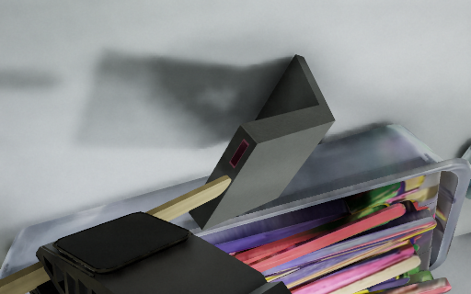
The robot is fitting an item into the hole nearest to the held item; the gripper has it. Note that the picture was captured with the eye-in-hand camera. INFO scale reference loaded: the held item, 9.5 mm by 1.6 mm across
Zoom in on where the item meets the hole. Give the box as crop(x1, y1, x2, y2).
crop(170, 120, 330, 280)
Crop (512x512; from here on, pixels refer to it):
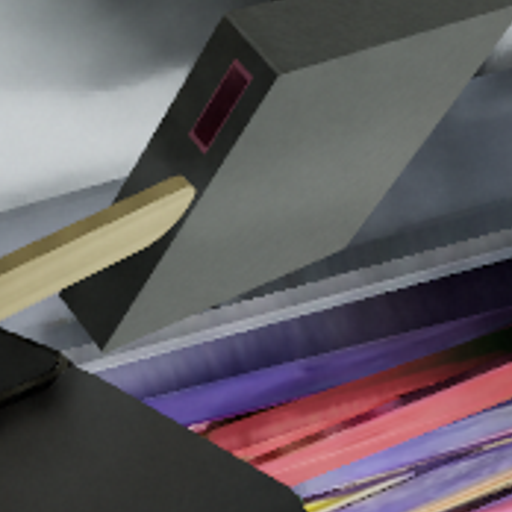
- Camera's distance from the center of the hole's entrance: 16.9 cm
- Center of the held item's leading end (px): [182, 201]
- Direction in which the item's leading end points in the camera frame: [0.62, -0.26, 0.74]
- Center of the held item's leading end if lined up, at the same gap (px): [166, 123]

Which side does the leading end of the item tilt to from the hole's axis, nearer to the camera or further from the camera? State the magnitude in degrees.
Further, 2°

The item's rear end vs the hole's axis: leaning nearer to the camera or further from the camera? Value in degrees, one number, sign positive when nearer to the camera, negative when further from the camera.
+2
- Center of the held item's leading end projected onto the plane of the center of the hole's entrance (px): [235, 182]
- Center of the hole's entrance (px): [219, 107]
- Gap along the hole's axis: 0.0081 m

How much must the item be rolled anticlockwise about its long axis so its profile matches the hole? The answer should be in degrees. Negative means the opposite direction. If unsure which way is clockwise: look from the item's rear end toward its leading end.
+1
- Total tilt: 5°
